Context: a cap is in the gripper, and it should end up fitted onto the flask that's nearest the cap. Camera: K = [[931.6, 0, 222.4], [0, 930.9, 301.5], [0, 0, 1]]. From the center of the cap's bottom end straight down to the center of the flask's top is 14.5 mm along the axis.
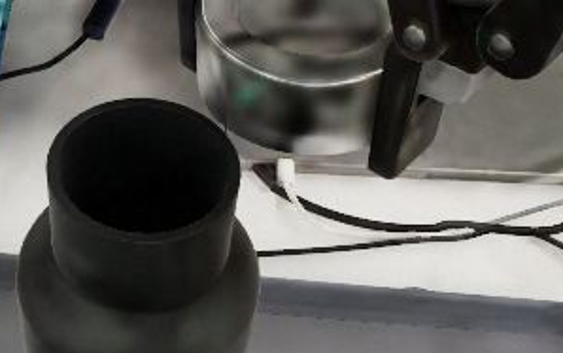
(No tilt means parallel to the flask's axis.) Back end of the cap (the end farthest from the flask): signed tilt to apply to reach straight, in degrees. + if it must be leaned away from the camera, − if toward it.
-2°
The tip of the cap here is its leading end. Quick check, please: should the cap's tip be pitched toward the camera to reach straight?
No
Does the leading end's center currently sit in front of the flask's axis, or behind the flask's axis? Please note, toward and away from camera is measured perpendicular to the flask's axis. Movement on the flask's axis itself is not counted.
behind
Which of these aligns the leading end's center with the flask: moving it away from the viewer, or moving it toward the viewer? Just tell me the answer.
toward
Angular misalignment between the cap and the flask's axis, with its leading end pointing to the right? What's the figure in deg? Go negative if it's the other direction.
6
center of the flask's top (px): (144, 165)
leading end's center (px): (309, 78)
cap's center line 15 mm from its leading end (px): (313, 29)
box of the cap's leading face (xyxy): [198, 10, 422, 156]
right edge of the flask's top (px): (242, 179)
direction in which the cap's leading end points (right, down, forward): [0.01, 0.60, 0.80]
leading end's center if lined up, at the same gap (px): (146, 124)
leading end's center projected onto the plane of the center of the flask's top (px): (300, 119)
